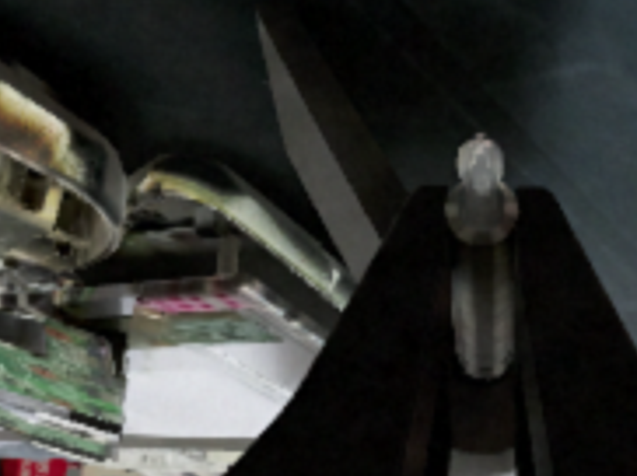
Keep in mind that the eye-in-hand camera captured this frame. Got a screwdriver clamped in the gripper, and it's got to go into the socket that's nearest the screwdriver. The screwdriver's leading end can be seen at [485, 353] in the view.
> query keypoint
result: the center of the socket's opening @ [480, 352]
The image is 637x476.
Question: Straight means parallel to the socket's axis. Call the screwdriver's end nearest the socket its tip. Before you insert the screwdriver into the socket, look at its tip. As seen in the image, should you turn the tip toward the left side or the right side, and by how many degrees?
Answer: The left side, 3 degrees
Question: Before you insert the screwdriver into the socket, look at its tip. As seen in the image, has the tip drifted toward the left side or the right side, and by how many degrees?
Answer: The right side, 3 degrees
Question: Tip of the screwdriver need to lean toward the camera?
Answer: Yes
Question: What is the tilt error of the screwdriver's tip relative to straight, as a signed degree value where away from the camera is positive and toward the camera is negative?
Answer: +5°
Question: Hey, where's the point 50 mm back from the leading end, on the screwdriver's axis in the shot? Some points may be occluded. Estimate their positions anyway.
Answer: [482, 249]
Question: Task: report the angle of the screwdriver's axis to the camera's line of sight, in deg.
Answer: 11°
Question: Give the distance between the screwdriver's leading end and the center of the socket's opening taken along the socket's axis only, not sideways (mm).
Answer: 0.4 mm
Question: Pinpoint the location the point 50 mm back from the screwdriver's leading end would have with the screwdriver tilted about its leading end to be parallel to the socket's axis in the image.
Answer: [519, 214]
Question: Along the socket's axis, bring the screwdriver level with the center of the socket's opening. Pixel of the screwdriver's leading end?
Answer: [484, 354]
